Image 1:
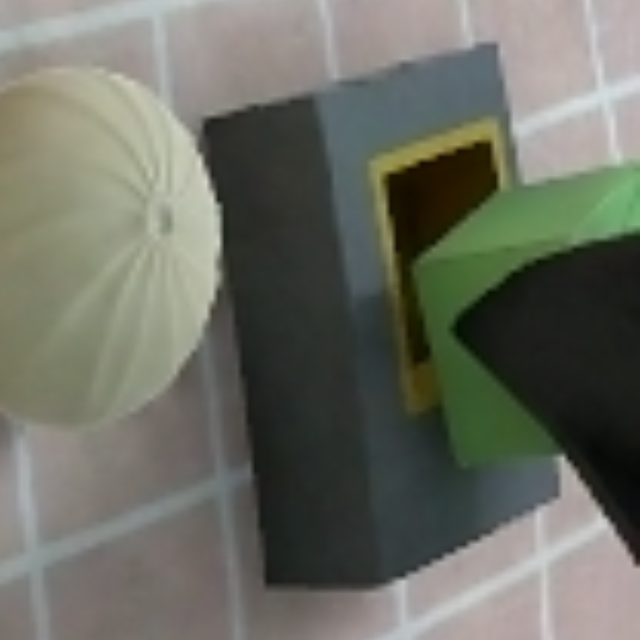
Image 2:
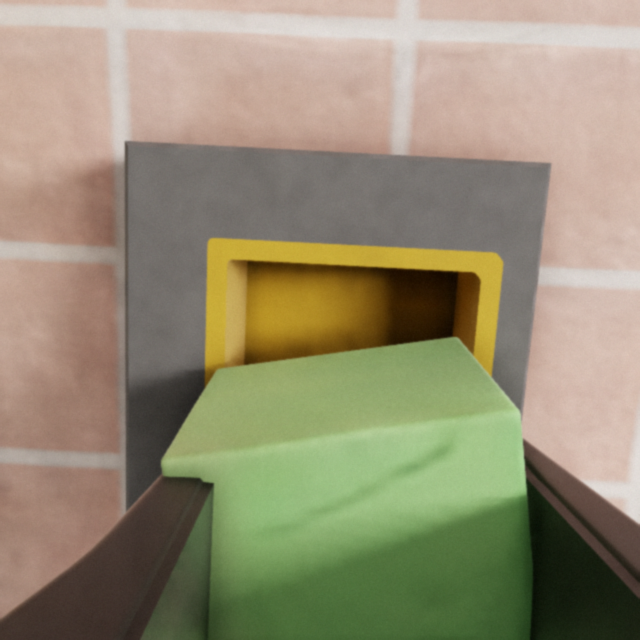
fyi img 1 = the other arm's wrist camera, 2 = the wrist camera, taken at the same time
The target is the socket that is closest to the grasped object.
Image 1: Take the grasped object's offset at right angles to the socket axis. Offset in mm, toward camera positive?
-3.0 mm

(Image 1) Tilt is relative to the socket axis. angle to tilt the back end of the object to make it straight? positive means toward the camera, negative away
+3°

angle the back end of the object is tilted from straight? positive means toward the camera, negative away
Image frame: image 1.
-3°

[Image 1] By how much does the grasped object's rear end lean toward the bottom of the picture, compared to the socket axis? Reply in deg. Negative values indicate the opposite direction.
-1

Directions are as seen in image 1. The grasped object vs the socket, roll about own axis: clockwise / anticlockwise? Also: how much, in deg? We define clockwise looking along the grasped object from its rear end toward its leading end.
anticlockwise, 11°
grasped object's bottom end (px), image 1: (479, 325)
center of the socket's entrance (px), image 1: (455, 263)
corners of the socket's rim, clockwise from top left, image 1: (381, 173), (491, 136), (523, 348), (413, 396)
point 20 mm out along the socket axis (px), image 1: (544, 250)
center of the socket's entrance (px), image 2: (346, 389)
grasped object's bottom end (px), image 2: (351, 467)
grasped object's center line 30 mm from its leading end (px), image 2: (368, 584)
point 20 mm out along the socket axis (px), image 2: (344, 440)
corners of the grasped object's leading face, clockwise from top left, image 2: (214, 367), (458, 334), (480, 560), (252, 589)
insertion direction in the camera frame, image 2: [0.04, -0.20, 0.98]
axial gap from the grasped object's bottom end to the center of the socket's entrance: 2.3 mm
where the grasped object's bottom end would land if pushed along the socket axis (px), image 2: (351, 460)
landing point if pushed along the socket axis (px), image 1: (469, 326)
